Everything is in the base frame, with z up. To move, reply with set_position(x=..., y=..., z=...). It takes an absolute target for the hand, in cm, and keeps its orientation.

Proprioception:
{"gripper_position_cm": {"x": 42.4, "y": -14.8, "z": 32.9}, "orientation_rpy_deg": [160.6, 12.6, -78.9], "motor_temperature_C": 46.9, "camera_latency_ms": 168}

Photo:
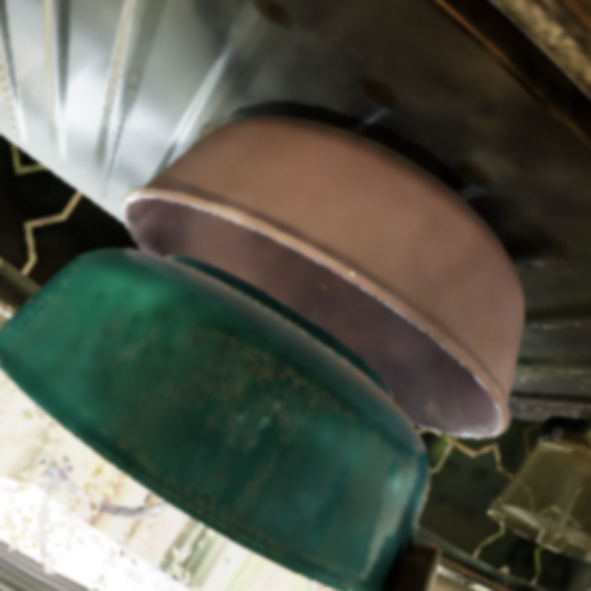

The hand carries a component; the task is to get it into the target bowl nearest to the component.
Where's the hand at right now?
{"x": 42.4, "y": -14.8, "z": 32.9}
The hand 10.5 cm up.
set_position(x=42.4, y=-14.8, z=43.4)
